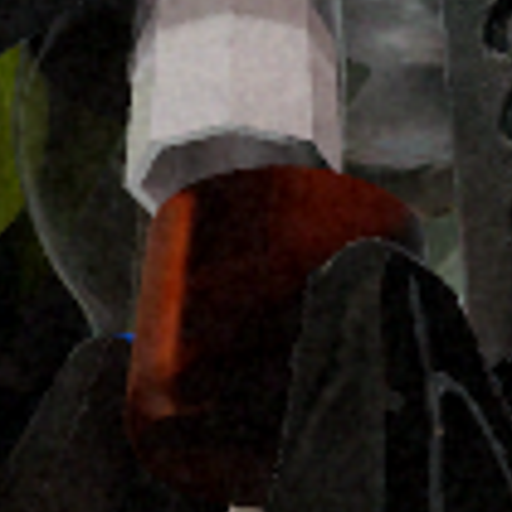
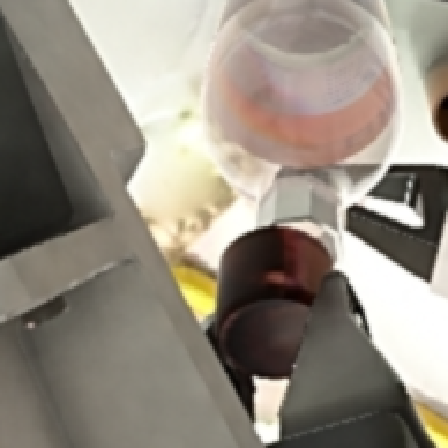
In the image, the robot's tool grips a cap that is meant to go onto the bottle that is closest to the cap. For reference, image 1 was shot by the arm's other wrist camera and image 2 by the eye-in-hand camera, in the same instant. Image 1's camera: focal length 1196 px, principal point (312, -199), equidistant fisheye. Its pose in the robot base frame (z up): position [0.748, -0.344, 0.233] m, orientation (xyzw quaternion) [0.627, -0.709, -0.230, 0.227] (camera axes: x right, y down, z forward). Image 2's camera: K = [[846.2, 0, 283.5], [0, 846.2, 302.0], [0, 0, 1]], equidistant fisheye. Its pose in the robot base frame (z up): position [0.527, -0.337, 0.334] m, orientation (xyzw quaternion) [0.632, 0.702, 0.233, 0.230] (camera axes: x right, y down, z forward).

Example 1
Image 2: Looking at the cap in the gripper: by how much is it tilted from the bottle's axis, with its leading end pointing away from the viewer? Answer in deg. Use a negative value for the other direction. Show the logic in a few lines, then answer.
Leading end at (276, 271)
20 mm back along its center line: (275, 330)
If it were straight, that would be at (272, 325)
The difference has a component of 5.1 px away from the viewer
At about 3.49 px/mm, that's 5.1 / 3.49 = 1.5 mm
Its rear end leans asin(1.5 / 20) = 4° that way, so its leading end points toward the viewer
So: -4
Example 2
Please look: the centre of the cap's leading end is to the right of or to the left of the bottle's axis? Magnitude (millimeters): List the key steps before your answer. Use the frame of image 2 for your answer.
Leading end at (276, 271), bottle at (299, 252)
Gap along the axis ≈ 8.4 mm
Pushed straight on, it lands at (277, 251)
Its miss has a component of 21.7 px to the left
Scale that way ≈ 4.07 px/mm
Offset = 21.7 / 4.07 = 5.3 mm
So: 5.3 mm left
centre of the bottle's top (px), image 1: (234, 186)
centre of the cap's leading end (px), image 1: (286, 250)
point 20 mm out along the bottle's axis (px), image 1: (233, 356)
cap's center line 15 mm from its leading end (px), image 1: (282, 380)
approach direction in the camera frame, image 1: [-0.03, -0.61, 0.79]
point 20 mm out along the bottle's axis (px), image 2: (297, 303)
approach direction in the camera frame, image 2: [0.03, -0.62, 0.79]
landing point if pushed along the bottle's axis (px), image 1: (285, 181)
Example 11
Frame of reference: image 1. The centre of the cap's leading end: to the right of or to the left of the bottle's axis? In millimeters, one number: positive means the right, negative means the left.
5.3
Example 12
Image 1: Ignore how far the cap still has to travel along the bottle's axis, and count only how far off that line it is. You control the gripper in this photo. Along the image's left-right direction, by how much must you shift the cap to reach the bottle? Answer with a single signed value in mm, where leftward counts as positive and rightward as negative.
+5.3 mm
